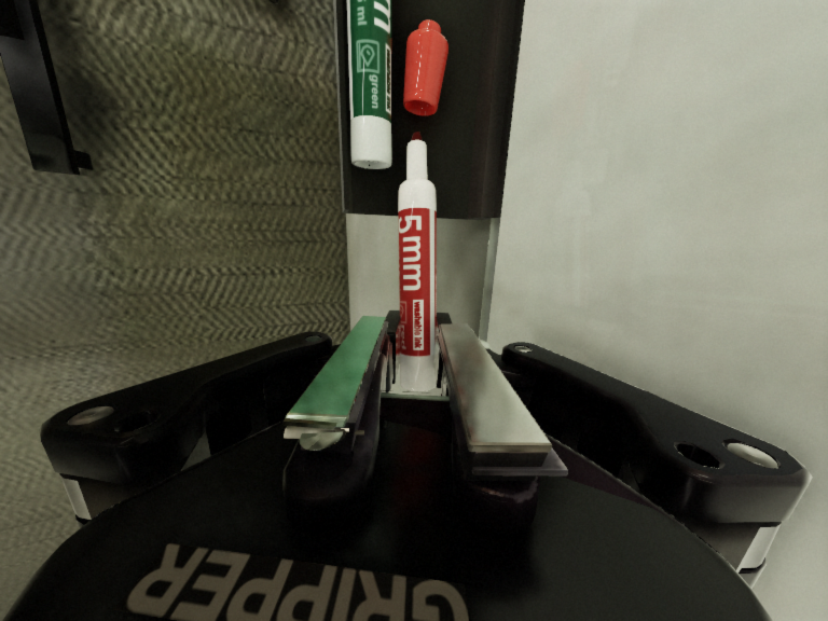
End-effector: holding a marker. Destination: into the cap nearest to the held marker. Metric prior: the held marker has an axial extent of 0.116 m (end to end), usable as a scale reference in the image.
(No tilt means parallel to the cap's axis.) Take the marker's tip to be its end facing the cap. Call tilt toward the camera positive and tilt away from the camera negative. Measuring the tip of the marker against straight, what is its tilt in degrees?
-10°
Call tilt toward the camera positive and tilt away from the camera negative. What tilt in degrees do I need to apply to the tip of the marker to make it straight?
+10°
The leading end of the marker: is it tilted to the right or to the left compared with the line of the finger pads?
left
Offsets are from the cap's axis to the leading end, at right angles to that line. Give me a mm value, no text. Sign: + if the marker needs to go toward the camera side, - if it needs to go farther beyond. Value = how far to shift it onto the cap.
-4.9
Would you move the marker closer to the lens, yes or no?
No
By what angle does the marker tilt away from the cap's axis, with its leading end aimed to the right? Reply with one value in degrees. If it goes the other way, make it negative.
-8
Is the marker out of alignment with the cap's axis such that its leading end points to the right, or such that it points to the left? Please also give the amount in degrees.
8° left
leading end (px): [416, 132]
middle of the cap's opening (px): [420, 108]
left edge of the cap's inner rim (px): [405, 105]
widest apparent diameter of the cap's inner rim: 30 px
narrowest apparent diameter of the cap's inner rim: 14 px
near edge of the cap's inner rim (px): [421, 100]
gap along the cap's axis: 11.6 mm
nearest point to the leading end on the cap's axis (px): [416, 136]
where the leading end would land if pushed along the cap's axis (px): [420, 102]
